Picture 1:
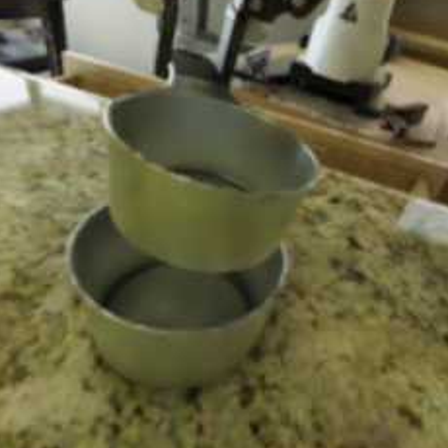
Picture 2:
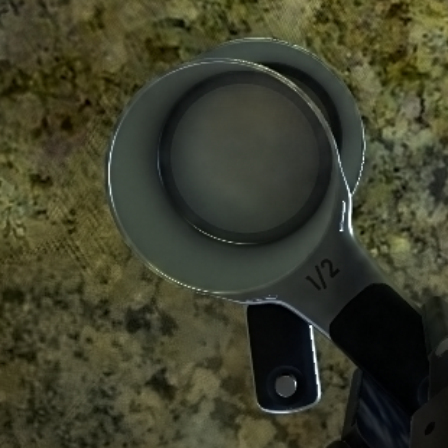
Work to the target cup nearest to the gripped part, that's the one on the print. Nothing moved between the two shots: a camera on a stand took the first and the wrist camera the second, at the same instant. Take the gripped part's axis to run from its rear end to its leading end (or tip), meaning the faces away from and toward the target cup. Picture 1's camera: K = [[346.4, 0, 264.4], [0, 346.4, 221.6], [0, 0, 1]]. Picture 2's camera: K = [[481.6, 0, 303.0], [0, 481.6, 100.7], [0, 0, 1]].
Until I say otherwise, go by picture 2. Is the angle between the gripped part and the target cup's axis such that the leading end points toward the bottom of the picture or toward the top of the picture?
up
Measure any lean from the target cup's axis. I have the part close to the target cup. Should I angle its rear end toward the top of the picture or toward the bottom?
Top
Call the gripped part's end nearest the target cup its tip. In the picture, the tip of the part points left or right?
right
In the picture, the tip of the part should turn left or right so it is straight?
left
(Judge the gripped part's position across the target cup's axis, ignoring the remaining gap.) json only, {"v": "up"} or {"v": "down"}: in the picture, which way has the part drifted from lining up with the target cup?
{"v": "down"}
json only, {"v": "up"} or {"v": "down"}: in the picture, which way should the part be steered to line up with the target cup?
{"v": "up"}
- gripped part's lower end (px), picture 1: (201, 213)
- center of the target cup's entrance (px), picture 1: (186, 243)
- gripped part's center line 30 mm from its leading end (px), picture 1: (218, 144)
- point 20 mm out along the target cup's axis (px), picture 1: (189, 203)
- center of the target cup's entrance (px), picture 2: (256, 145)
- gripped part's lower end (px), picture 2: (244, 158)
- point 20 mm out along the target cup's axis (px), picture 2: (250, 149)
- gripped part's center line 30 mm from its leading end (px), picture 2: (223, 176)
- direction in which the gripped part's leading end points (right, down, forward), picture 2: [0.09, -0.06, 0.99]
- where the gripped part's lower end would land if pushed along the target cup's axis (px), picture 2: (249, 154)
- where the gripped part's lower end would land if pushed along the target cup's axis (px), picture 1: (198, 242)
